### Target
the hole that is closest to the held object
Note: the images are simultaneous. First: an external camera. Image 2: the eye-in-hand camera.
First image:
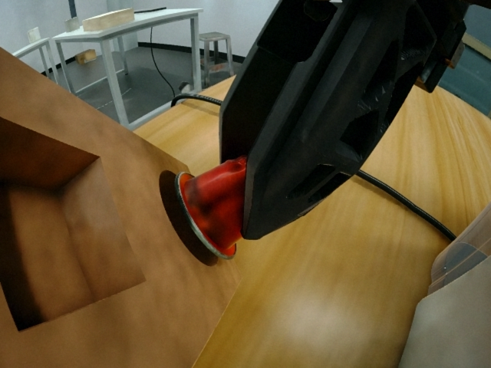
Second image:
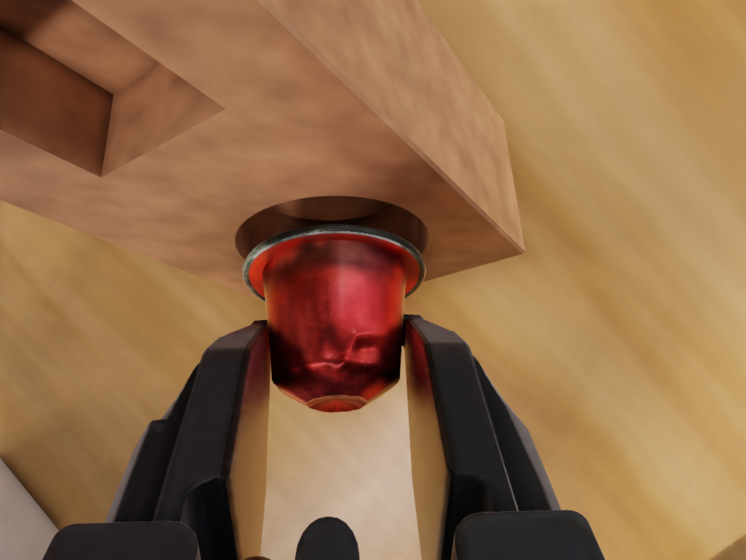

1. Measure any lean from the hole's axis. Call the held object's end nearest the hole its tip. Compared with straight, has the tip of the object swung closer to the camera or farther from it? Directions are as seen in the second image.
farther
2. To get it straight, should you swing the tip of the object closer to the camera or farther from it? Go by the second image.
closer
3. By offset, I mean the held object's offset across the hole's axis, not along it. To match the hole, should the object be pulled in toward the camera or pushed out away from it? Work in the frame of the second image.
Pulled in
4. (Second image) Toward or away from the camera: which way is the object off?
Away from the camera
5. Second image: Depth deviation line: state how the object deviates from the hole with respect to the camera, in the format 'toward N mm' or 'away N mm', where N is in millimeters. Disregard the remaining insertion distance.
away 3.3 mm
